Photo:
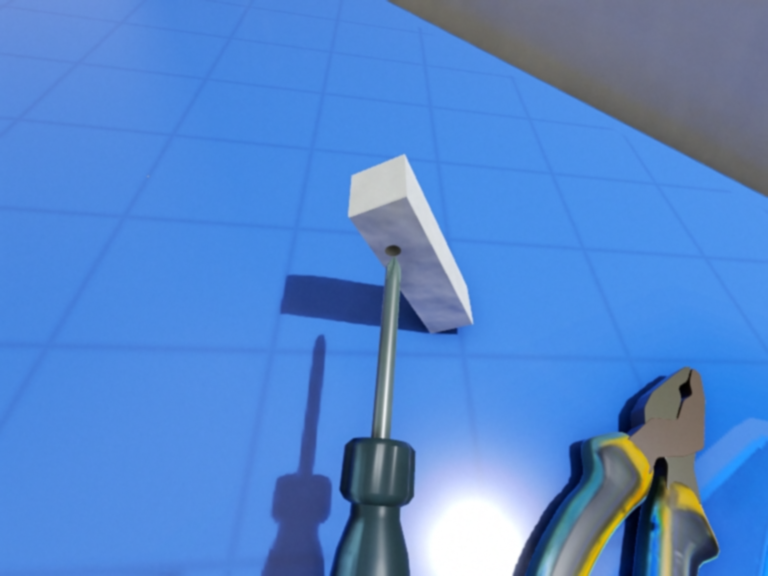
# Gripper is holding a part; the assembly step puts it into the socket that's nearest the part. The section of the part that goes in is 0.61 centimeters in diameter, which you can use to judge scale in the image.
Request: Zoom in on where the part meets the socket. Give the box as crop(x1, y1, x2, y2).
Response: crop(320, 200, 440, 320)
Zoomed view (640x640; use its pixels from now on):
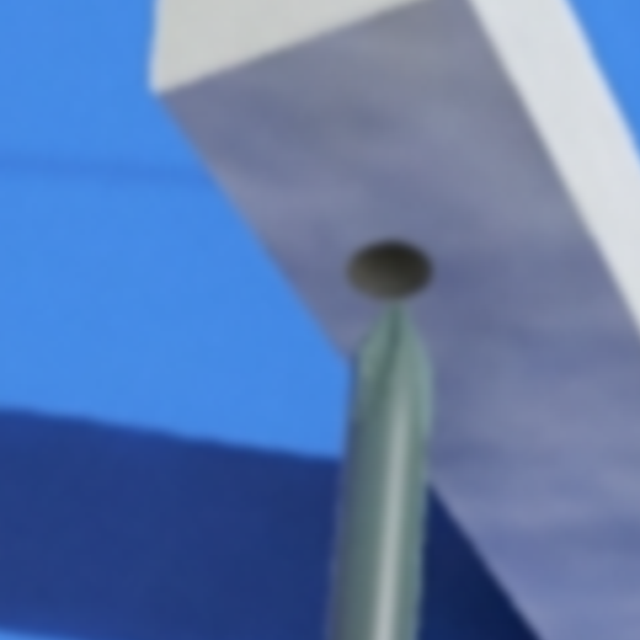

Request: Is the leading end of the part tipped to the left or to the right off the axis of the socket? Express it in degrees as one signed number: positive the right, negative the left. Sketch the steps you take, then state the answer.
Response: Leading end at (396, 308)
20 mm back along its center line: (378, 545)
If it were straight, that would be at (400, 523)
The difference has a component of 22.1 px to the left
At about 14.36 px/mm, that's 22.1 / 14.36 = 1.5 mm
Its back end leans asin(1.5 / 20) = 4° that way, so its leading end points to the right
=> 4

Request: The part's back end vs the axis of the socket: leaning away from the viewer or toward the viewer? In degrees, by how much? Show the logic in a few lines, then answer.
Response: If it were straight, the part would be seen about 48° from end-on
It's seen about 56° from end-on
Its back end leans 56 - 48 = 8° away from the viewer, so its leading end points toward the viewer
=> 8° away

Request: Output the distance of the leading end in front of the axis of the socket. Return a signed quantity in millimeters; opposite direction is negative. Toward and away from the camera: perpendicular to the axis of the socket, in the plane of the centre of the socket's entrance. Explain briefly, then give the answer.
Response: Leading end at (396, 308), socket at (389, 271)
Gap along the axis ≈ 9.8 mm
Pushed straight in, it lands at (394, 215)
Its miss has a component of 55.3 px toward the viewer
Scale that way ≈ 8.84 px/mm
Offset = 55.3 / 8.84 = 6.3 mm
=> 6.3

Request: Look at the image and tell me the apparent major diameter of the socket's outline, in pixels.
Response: 86

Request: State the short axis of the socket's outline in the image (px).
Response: 59

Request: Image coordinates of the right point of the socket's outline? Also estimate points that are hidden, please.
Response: (432, 270)

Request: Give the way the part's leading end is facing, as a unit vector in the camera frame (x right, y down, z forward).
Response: [0.07, -0.87, 0.48]
